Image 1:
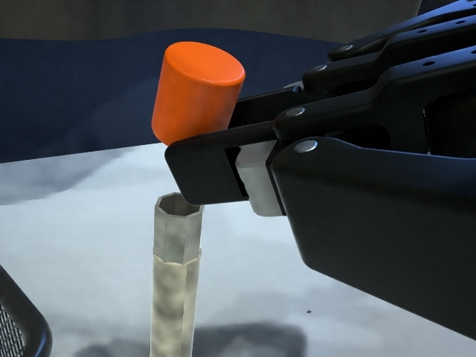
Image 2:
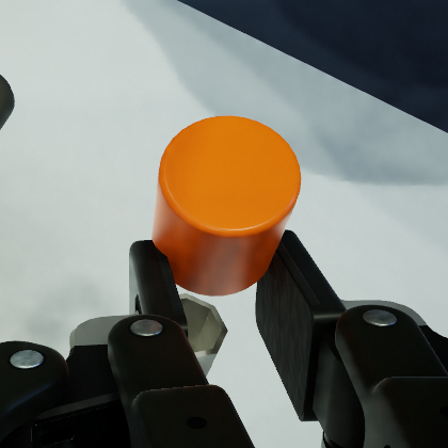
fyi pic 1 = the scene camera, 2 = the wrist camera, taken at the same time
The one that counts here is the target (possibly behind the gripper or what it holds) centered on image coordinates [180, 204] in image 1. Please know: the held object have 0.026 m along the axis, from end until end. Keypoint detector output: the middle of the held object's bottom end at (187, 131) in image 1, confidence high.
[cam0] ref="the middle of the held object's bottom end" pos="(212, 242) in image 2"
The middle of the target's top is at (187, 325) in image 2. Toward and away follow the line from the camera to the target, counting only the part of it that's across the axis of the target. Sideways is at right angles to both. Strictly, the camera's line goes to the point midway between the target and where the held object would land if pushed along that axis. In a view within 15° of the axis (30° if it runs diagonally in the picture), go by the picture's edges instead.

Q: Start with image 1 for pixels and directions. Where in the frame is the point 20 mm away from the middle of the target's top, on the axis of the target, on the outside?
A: (182, 156)
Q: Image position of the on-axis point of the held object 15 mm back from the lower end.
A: (197, 93)
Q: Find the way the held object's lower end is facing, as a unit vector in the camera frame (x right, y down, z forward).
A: [-0.29, 0.71, 0.64]
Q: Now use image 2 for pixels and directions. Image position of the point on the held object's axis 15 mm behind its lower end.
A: (221, 205)
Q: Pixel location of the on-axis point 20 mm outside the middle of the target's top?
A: (209, 268)
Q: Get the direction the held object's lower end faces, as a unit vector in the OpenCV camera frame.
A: [0.05, 0.39, 0.92]
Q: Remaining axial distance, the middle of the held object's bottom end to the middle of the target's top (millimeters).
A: 30.7 mm
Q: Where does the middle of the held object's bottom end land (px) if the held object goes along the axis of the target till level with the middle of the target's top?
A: (177, 333)
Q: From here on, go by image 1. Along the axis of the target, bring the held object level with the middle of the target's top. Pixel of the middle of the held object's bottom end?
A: (183, 209)
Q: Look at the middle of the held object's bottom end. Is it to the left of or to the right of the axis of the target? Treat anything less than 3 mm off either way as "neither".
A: neither
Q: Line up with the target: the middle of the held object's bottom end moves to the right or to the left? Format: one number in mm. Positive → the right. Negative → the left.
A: -1.3
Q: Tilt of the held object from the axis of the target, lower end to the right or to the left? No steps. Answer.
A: left
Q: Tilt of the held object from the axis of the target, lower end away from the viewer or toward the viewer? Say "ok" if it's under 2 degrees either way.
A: away
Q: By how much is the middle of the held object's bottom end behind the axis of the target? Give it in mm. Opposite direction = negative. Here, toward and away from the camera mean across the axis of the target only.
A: -3.4
